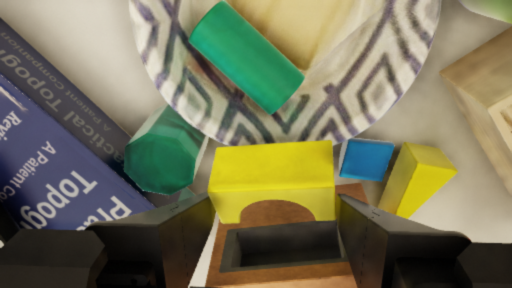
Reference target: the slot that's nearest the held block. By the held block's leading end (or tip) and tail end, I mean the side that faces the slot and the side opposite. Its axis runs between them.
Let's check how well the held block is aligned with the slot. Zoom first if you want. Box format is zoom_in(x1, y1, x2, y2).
zoom_in(170, 68, 390, 288)
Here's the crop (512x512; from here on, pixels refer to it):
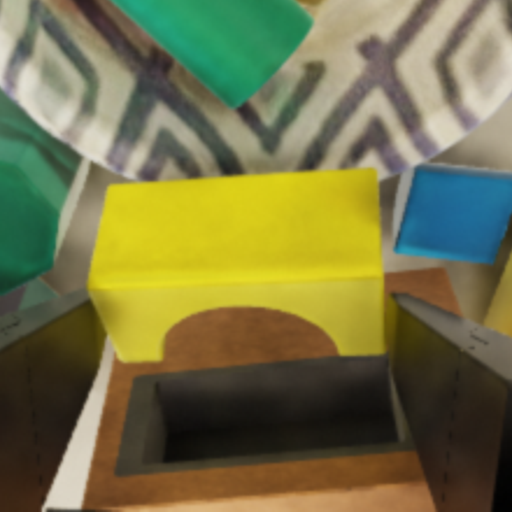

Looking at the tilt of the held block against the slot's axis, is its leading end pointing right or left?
Right

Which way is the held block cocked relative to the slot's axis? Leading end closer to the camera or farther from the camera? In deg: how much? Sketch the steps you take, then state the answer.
If it were straight, the held block would be seen about 56° from end-on
It's seen about 35° from end-on
Its tail end leans 56 - 35 = 21° closer to the camera, so its leading end points farther from the camera
Answer: Farther, 21°

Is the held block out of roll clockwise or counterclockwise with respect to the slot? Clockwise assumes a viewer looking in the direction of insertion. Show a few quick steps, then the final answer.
Across its leading end, its midline runs from [128, 310] to [384, 301]
Matched to the slot, that would run from [127, 320] to [383, 291]
So it's rolled about 5° clockwise
Answer: Clockwise

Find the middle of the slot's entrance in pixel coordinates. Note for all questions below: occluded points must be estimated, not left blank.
[270, 409]

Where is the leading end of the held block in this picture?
[252, 306]

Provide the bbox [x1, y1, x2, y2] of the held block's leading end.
[119, 250, 388, 364]

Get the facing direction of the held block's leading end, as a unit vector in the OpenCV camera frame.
[0.18, 0.67, 0.72]

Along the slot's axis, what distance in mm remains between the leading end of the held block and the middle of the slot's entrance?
30.4 mm

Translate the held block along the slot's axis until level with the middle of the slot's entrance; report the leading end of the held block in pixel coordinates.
[269, 407]
